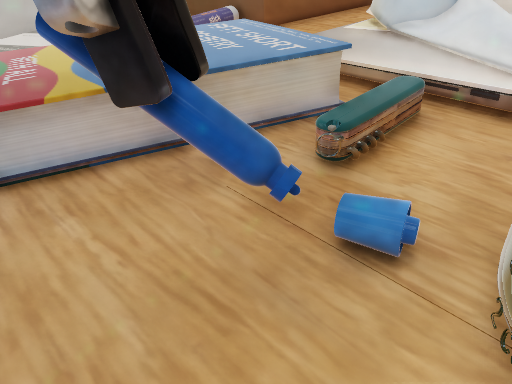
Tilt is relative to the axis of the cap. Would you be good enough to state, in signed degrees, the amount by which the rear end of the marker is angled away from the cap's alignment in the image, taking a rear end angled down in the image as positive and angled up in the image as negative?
-24°
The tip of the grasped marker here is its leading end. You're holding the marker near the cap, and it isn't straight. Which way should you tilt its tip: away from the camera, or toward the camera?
toward
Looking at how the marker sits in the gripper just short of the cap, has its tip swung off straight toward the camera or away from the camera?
Its tip has swung 22° away from the camera.
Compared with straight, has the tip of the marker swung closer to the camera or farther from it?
farther
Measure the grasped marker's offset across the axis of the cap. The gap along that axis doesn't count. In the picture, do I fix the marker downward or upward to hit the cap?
Fix it downward in the picture.
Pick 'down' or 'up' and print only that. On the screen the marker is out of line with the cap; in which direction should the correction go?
down
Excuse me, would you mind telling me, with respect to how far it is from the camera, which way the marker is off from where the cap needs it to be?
Too near the camera
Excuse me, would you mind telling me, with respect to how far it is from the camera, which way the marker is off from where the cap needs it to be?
Too near the camera
